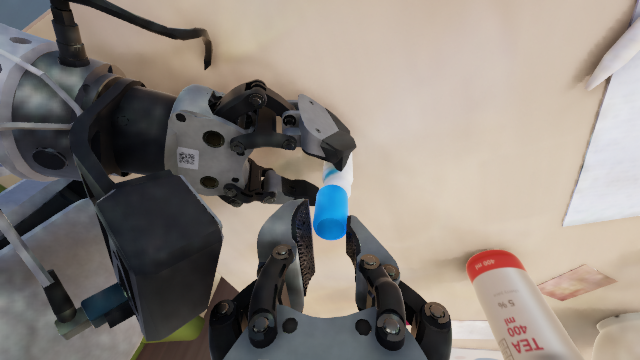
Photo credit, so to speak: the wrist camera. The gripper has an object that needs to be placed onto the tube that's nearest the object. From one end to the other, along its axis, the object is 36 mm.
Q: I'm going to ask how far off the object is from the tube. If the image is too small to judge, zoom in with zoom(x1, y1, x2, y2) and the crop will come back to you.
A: zoom(280, 150, 380, 250)
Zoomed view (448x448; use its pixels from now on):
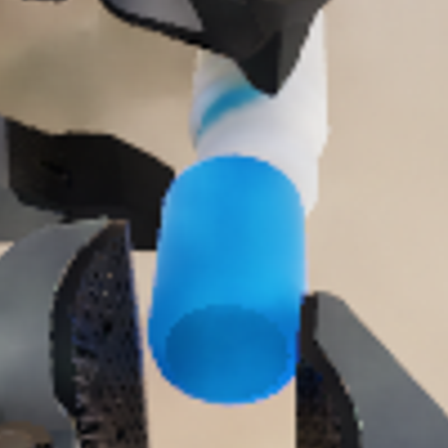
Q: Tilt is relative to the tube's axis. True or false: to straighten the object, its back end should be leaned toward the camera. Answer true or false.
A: false
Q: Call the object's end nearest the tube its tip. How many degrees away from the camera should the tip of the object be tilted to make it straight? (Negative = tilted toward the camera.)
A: -8°
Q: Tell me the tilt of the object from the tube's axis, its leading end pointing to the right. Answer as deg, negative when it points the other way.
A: 0
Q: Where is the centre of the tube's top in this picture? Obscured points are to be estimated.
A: (255, 192)
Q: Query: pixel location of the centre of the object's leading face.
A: (233, 213)
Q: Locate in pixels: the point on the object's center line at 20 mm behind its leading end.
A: (230, 285)
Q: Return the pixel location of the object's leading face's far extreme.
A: (231, 270)
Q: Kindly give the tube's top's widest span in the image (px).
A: 125
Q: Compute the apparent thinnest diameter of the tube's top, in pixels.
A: 94
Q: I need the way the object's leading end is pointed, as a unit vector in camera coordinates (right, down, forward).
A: [0.07, -0.50, 0.86]
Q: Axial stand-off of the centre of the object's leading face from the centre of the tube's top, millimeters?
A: 2.8 mm
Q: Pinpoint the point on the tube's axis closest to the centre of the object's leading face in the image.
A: (254, 203)
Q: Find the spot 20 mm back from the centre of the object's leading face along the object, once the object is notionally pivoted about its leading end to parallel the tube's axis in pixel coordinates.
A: (228, 298)
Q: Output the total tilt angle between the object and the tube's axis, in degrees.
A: 8
